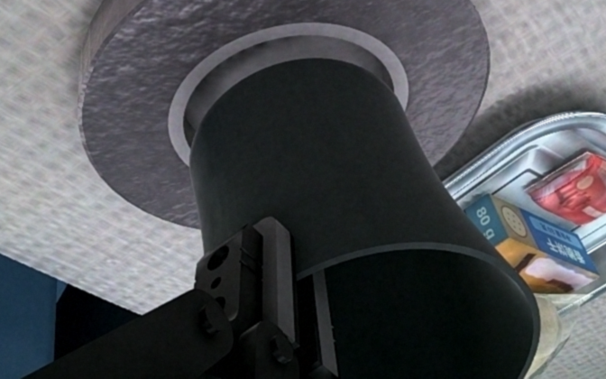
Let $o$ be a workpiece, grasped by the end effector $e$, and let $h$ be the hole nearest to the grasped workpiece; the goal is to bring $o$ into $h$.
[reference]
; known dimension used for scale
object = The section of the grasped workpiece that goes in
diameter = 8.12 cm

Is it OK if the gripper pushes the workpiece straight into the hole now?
No. Swing the workpiece's rear end 4.3 degrees left and 13.4 degrees farther from the camera, pivoting on its leading end. Shift the workpiece 1 mm farther from the camera. Then slide it straight in.
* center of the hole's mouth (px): (290, 116)
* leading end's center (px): (299, 152)
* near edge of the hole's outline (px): (271, 39)
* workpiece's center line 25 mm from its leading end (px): (316, 196)
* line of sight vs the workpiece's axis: 38.4 degrees
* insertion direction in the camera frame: [-0.16, -0.70, 0.69]
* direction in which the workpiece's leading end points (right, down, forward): [-0.19, -0.51, 0.84]
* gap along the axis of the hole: 19 mm
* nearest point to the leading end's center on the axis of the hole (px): (299, 155)
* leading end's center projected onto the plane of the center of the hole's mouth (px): (290, 114)
